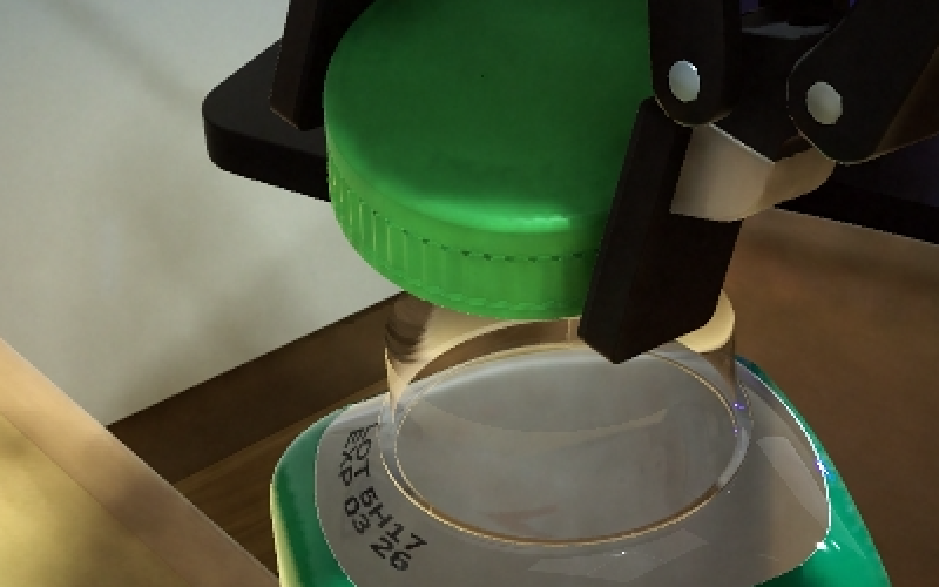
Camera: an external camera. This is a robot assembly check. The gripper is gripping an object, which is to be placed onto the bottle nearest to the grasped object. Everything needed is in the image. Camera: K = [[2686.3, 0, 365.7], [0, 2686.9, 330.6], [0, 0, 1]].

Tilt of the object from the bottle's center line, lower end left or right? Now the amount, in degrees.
Left, 0.3 deg
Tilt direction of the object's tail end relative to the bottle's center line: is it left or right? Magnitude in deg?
Right, 0.3 deg
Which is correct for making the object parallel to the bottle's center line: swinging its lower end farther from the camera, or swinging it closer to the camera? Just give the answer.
Closer
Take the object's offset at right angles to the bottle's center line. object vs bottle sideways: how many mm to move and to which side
2 mm, right
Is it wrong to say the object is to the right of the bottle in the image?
Yes
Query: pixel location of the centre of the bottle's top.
[563, 416]
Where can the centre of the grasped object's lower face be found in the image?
[536, 168]
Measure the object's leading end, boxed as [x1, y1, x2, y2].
[329, 30, 746, 320]
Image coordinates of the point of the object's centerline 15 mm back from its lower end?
[533, 89]
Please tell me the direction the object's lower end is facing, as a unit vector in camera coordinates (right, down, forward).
[0.08, 0.68, 0.73]
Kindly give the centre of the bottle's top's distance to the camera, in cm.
40.5 cm
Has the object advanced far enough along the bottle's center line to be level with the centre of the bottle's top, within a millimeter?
No
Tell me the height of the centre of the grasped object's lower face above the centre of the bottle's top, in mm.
43 mm
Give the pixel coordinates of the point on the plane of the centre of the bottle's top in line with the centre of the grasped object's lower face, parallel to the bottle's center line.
[548, 412]
